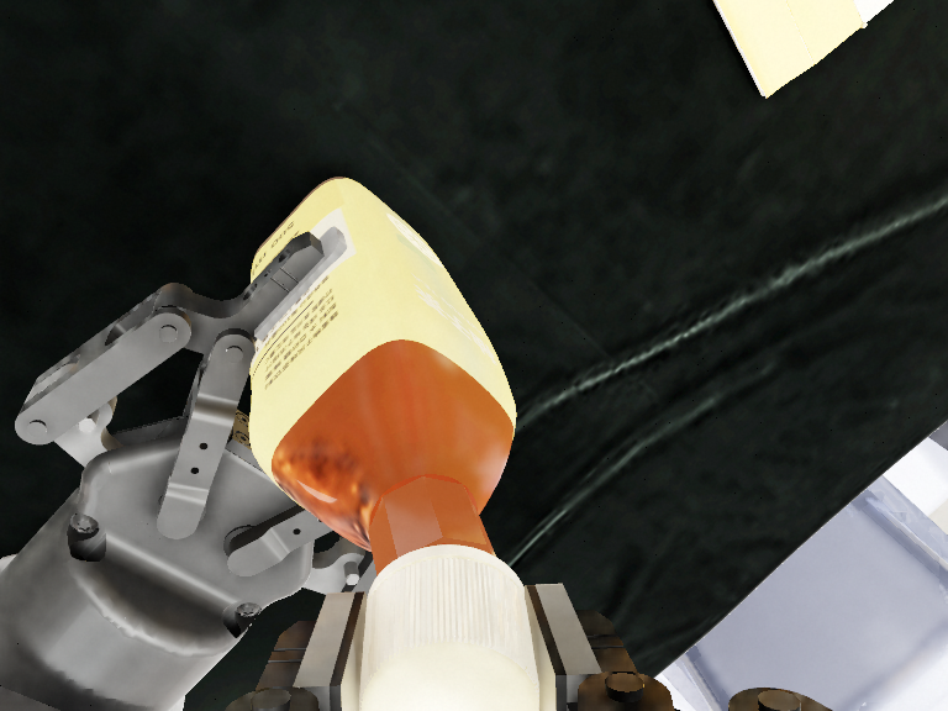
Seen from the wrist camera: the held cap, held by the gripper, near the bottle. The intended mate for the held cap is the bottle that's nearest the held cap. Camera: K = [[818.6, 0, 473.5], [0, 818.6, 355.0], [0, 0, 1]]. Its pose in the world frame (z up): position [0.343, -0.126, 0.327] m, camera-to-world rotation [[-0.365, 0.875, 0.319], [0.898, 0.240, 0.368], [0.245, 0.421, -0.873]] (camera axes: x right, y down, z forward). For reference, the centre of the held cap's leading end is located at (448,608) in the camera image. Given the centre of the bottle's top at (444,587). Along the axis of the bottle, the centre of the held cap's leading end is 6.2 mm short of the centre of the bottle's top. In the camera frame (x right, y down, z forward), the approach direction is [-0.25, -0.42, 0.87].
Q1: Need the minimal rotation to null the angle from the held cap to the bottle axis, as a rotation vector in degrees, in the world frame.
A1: [-12, -2, 0]
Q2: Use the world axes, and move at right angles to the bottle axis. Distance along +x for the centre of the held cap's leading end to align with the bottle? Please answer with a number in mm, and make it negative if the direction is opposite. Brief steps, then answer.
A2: Move right ≈ 0.5 mm, along [-0.57, 0.82, 0.00]
Move to the far side ≈ 0.5 mm, along [0.82, 0.57, 0.00]
x: 0.5 × -0.57 + 0.5 × 0.82 = 0.1 mm
Answer: 0.1
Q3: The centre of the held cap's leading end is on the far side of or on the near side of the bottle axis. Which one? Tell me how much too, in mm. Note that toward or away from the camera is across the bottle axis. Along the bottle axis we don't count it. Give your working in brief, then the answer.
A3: Leading end at (448,608), bottle at (444,587)
Gap along the axis ≈ 6.2 mm
Pushed straight on, it lands at (441,586)
Its miss has a component of 2.1 px to the near side
Scale that way ≈ 3.85 px/mm
Offset = 2.1 / 3.85 = 0.5 mm
Answer: Near side, 0.5 mm
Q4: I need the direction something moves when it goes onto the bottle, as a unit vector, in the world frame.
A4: [0.00, 0.00, -1.00]
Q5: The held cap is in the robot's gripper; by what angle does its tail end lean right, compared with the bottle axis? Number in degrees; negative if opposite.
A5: -11
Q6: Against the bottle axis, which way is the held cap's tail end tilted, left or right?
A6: Left
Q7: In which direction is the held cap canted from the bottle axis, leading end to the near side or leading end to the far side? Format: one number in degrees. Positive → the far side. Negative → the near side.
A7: 5
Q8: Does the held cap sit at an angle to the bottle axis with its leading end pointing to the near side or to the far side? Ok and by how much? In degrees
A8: Far side, 5°
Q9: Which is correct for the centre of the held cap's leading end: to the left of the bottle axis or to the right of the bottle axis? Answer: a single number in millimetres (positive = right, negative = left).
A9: -0.5
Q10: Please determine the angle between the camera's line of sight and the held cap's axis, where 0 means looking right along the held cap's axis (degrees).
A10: 40°
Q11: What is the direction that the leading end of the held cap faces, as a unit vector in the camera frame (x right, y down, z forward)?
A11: [-0.05, -0.39, 0.92]
